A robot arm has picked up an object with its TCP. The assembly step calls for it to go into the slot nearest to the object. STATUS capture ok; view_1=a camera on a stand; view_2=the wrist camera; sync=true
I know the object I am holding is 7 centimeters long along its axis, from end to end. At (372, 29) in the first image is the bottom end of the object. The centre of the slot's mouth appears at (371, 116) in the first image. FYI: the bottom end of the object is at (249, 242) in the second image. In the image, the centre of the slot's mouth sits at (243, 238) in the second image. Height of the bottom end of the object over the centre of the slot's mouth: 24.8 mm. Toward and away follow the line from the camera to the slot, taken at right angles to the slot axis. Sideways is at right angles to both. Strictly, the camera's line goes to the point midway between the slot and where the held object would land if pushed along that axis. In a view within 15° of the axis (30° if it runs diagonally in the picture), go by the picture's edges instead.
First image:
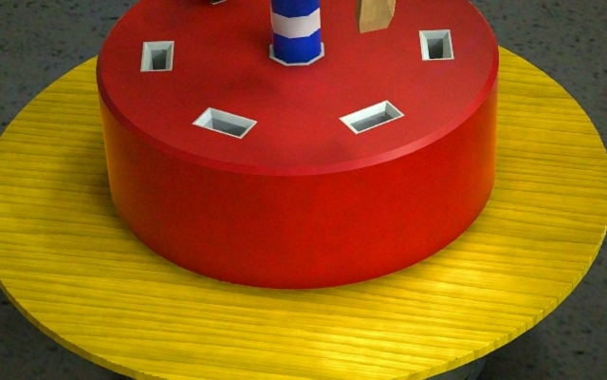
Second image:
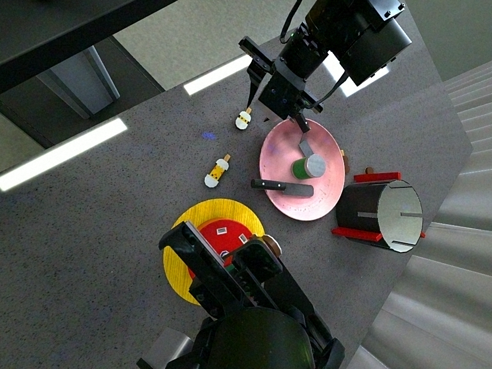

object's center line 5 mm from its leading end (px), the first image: (374, 12)
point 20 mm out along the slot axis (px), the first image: (370, 47)
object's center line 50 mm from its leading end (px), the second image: (267, 246)
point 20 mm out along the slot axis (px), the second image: (248, 241)
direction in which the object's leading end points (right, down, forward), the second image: [-0.39, 0.19, 0.90]
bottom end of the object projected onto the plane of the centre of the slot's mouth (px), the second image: (243, 238)
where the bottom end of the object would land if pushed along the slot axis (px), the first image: (374, 115)

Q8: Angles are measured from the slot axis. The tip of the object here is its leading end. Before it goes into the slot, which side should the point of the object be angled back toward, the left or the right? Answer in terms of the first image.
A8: It should be angled back toward the right.

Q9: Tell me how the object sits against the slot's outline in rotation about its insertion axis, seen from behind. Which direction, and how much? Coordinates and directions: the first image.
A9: Clockwise, 7 degrees

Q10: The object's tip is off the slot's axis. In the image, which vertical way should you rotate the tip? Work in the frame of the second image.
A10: Up
